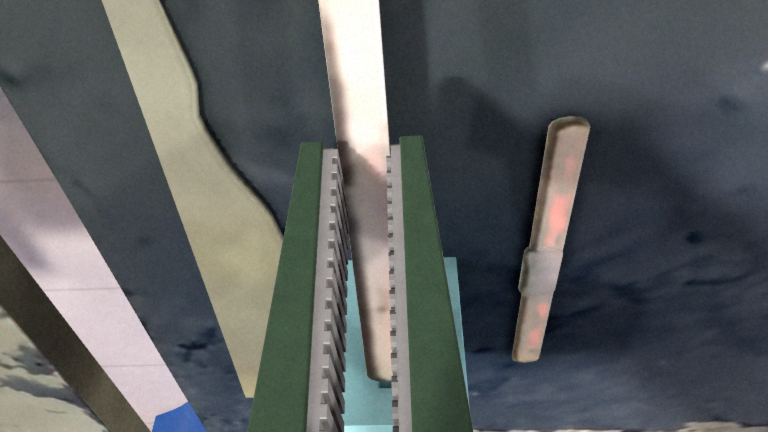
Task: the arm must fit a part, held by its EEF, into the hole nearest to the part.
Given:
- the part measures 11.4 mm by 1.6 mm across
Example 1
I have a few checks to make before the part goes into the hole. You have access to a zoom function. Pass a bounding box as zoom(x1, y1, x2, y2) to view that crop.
zoom(330, 260, 480, 410)
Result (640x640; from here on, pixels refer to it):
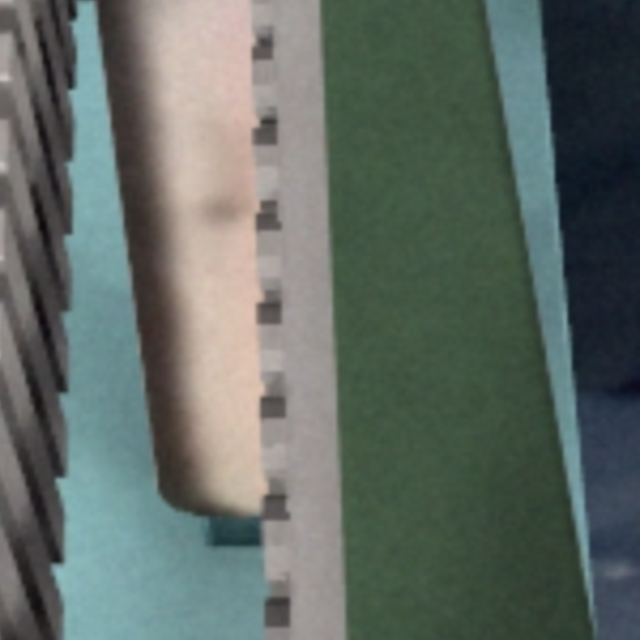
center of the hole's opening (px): [292, 527]
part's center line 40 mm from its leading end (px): [199, 68]
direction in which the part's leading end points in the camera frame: [0.07, 0.81, 0.58]
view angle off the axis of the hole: 28.8 degrees
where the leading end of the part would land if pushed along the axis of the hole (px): [245, 524]
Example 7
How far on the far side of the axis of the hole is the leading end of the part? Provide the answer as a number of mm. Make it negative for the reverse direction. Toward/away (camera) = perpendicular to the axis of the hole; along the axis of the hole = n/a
0.6
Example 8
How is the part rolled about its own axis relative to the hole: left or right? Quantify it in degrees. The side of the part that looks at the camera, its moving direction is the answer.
right, 3.1 degrees
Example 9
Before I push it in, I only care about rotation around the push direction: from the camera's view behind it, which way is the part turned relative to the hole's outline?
Counterclockwise
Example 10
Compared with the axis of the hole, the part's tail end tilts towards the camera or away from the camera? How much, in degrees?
away, 10.6 degrees
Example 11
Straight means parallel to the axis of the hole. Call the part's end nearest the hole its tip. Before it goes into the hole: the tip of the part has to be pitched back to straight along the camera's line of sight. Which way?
Away from the lens
